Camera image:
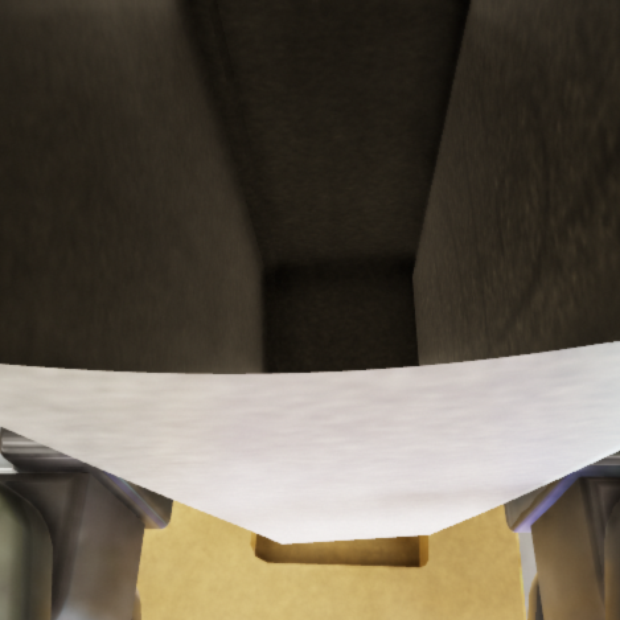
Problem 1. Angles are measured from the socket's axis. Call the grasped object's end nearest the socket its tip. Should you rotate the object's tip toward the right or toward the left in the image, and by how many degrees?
Toward the left, 2°

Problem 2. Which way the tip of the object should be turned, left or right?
It should be turned to the left.

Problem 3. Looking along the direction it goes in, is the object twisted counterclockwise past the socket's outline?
Yes.

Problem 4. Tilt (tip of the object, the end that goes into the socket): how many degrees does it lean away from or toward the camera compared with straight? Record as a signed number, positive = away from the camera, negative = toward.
9°

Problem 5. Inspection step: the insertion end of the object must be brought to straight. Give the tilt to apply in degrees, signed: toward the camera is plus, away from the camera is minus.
9°

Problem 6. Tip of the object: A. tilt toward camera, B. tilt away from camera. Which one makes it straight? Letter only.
A
